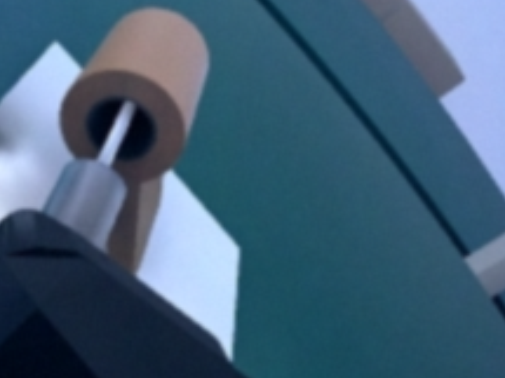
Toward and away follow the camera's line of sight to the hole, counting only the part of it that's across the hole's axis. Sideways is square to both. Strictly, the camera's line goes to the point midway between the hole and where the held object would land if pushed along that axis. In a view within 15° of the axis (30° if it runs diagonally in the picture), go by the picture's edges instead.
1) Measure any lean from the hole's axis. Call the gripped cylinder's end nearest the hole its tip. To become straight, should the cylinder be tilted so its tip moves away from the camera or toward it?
It should be tilted so its tip moves away from the camera.
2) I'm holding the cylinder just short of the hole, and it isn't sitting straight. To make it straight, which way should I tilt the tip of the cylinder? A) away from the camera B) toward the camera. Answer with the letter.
A
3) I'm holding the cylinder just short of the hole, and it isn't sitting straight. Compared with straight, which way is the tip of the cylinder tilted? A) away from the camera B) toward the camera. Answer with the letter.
B
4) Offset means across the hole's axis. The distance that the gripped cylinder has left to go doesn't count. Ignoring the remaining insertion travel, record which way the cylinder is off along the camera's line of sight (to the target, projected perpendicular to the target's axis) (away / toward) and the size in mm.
Toward, 8 mm
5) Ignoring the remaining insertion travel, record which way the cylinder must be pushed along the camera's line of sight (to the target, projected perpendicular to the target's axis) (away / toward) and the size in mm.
Away, 8 mm
